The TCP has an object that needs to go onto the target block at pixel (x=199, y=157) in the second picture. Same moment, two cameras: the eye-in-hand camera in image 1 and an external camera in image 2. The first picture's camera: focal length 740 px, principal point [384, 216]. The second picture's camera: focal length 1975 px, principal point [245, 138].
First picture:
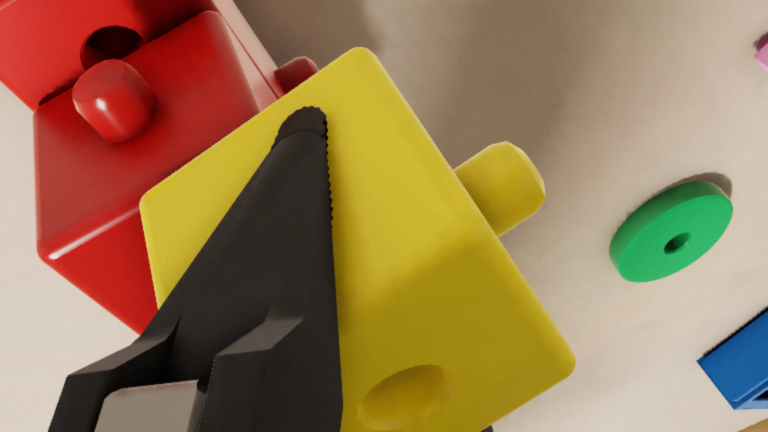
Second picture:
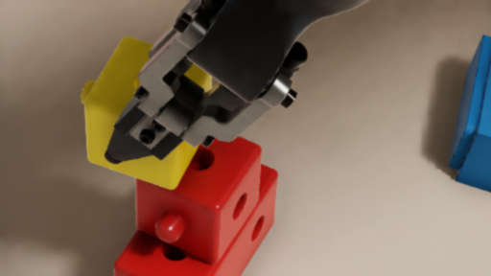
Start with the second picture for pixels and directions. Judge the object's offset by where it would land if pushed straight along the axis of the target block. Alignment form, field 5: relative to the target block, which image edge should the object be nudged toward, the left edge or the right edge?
Right edge
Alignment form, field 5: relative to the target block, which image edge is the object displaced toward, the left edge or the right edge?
Left edge
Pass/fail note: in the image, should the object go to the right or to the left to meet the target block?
To the right
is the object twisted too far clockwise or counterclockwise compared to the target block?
counterclockwise
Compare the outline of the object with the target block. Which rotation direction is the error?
Counterclockwise
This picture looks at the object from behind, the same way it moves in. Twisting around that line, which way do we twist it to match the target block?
Clockwise.
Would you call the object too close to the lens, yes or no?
No
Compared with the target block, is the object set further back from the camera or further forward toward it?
Further back
